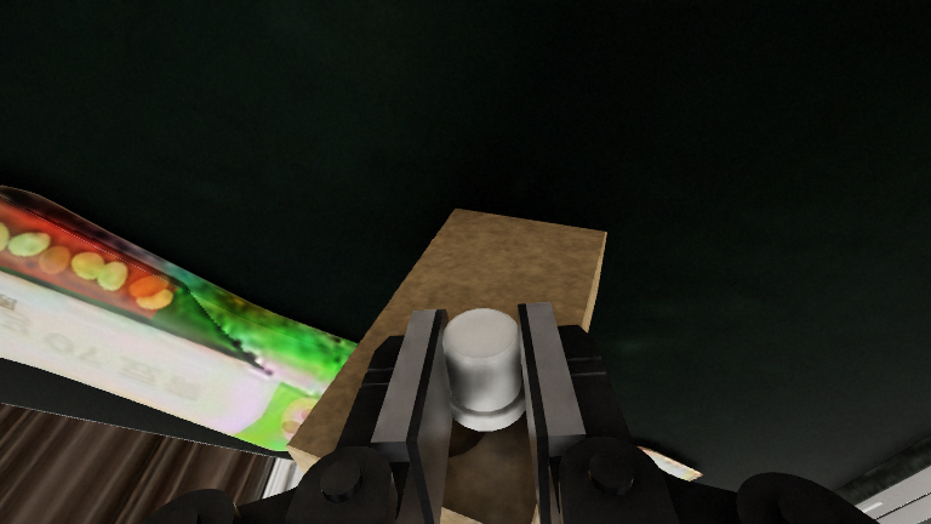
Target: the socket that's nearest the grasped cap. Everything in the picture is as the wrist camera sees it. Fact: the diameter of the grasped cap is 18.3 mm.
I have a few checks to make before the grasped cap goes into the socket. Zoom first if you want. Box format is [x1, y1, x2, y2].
[330, 234, 620, 524]
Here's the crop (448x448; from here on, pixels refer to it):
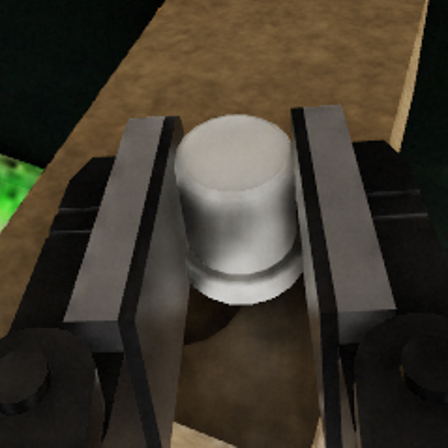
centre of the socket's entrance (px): (179, 277)
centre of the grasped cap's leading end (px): (243, 248)
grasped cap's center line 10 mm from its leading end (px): (238, 200)
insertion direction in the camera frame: [0.08, 0.76, 0.64]
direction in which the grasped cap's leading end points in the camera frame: [0.09, 0.81, 0.58]
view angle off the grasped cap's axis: 38°
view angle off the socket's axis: 31°
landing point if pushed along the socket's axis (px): (244, 262)
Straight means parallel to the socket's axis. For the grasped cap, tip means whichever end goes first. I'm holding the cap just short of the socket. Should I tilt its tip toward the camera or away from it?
Away from the camera.
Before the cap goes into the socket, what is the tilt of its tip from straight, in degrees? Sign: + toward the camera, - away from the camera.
+5°
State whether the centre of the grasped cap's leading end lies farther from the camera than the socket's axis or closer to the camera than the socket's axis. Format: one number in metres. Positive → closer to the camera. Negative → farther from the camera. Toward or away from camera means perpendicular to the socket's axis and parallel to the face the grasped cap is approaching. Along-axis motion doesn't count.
-0.0009
